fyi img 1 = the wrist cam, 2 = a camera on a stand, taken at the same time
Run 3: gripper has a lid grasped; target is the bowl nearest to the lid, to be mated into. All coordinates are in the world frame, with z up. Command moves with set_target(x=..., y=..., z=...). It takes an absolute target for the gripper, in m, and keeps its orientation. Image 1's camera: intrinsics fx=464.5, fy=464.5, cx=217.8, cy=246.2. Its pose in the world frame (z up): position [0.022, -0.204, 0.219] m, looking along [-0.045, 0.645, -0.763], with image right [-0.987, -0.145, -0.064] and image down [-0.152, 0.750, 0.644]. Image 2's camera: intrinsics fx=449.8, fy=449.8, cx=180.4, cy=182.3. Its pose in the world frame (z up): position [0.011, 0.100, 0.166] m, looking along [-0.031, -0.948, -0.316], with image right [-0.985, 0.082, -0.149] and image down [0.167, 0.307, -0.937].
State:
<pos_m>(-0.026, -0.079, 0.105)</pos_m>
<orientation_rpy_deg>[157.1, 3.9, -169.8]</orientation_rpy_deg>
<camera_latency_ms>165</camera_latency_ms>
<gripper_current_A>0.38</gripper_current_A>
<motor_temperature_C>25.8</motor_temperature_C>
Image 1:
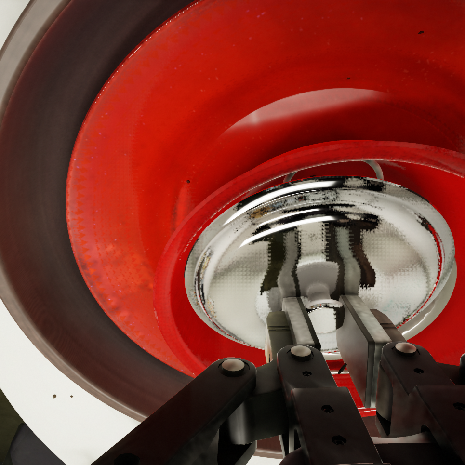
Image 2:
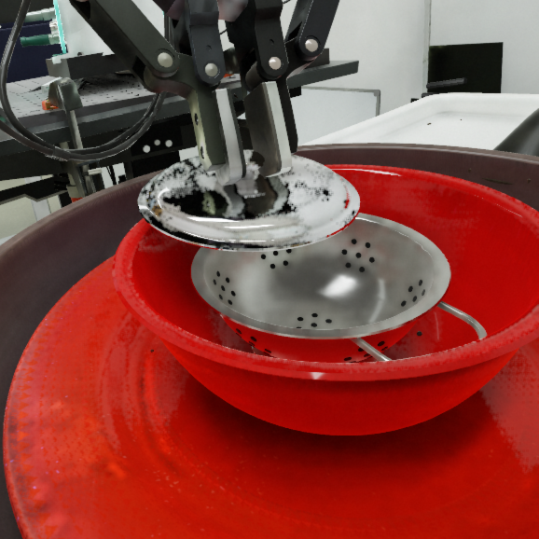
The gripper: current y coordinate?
-0.079
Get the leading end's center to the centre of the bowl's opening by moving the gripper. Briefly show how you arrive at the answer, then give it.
Now at (-0.026, -0.079, 0.105)
Move by (-0.021, 0.027, -0.009)
x: -0.026 - 0.021 = -0.047
y: -0.079 + 0.027 = -0.052
z: 0.105 - 0.009 = 0.096
Final answer: set_target(x=-0.047, y=-0.052, z=0.096)
